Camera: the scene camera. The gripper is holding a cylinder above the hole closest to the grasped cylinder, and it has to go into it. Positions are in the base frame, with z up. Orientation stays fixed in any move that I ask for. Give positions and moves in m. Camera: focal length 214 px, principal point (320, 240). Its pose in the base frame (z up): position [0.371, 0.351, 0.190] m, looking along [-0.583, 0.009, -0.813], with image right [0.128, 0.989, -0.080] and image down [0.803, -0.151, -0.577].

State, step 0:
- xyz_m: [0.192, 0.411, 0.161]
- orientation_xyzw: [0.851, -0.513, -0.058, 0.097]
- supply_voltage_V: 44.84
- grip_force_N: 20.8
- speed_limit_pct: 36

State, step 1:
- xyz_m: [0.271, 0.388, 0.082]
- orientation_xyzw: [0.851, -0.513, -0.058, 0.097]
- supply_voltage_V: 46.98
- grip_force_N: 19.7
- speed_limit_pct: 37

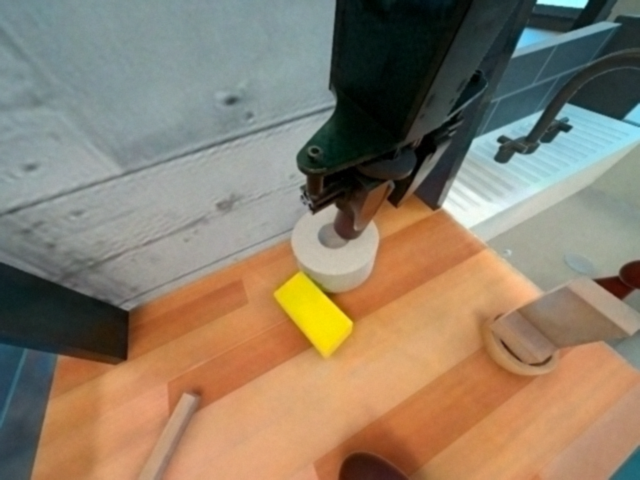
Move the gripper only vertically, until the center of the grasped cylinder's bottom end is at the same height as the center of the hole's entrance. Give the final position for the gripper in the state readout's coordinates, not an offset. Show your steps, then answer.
Now at [0.271, 0.388, 0.082]
Move by [0.000, 0.000, -0.006]
x: 0.271 + 0.000 = 0.271
y: 0.388 + 0.000 = 0.388
z: 0.082 - 0.006 = 0.076
Answer: [0.271, 0.388, 0.076]

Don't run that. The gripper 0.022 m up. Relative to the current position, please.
[0.000, 0.000, 0.022]
